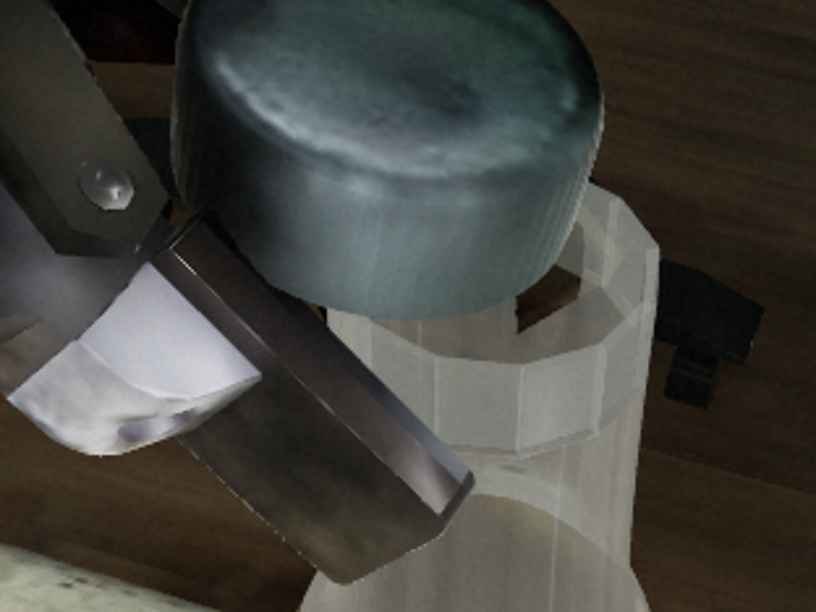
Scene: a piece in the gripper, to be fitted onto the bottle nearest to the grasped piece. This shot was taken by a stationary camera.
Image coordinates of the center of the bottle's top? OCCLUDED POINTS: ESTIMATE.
(495, 259)

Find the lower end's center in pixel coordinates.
(376, 175)

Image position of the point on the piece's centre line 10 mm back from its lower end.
(390, 98)

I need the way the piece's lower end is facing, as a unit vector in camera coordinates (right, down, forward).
[-0.25, 0.55, 0.79]

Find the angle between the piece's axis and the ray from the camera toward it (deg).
49

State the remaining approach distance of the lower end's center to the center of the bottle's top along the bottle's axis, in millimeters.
7.3 mm

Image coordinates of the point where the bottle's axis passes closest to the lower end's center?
(497, 202)

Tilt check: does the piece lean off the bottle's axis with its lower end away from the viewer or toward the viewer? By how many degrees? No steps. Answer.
5° away

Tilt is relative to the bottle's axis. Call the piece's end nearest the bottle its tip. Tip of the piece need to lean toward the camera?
Yes

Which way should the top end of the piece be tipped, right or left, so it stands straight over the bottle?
It should be tipped left.

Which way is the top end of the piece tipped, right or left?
It's tipped right.

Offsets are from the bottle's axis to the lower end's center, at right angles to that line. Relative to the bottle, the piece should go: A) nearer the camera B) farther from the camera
A
